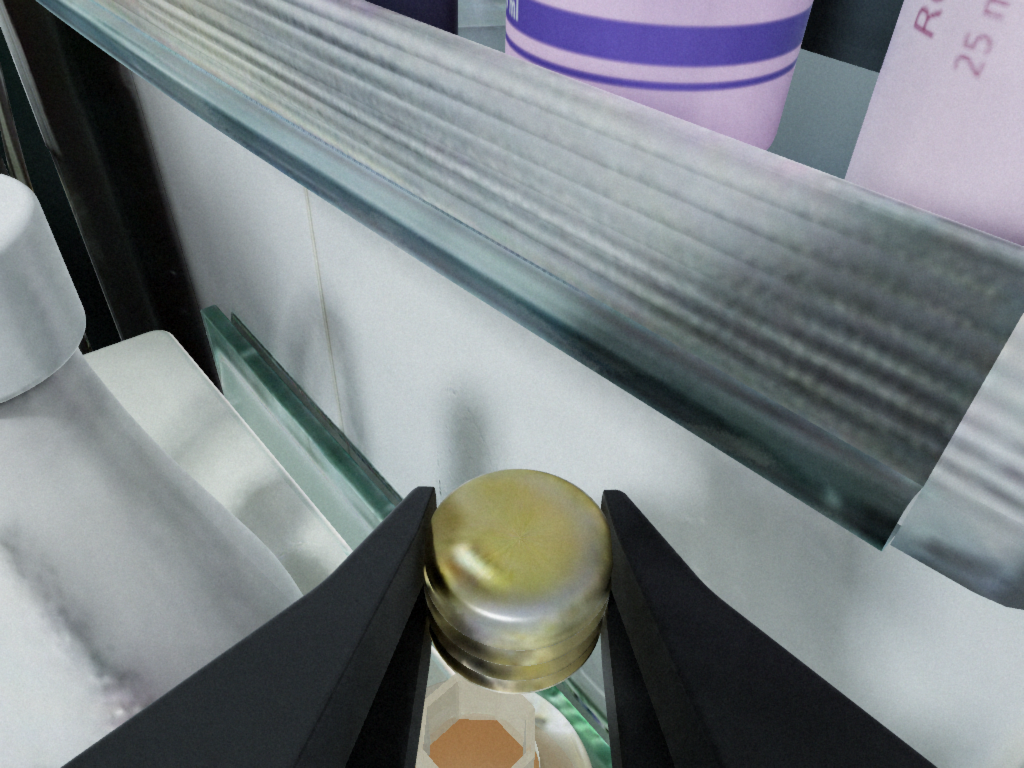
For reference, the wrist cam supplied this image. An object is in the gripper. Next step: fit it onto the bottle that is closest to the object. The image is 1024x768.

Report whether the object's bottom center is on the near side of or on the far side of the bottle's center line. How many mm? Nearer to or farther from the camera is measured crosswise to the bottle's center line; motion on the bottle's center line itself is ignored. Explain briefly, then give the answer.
Bottom at (514, 606), bottle at (475, 729)
Gap along the axis ≈ 26.7 mm
Pushed straight on, it lands at (509, 695)
Its miss has a component of 35.1 px to the far side
Scale that way ≈ 5.81 px/mm
Offset = 35.1 / 5.81 = 6.0 mm
Final answer: 6.0 mm to the far side
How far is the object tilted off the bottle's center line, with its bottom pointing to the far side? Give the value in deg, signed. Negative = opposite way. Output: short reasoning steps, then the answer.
If it were straight, the object would be seen about 33° from end-on
It's seen about 29° from end-on
Its tail end leans 33 - 29 = 4° to the near side, so its bottom points to the far side
Final answer: +4
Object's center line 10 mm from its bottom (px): (516, 570)
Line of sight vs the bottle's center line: 25°
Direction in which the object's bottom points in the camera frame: [-0.02, 0.71, 0.70]
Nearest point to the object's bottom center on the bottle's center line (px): (475, 642)
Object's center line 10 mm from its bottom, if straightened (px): (517, 566)
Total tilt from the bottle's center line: 4°
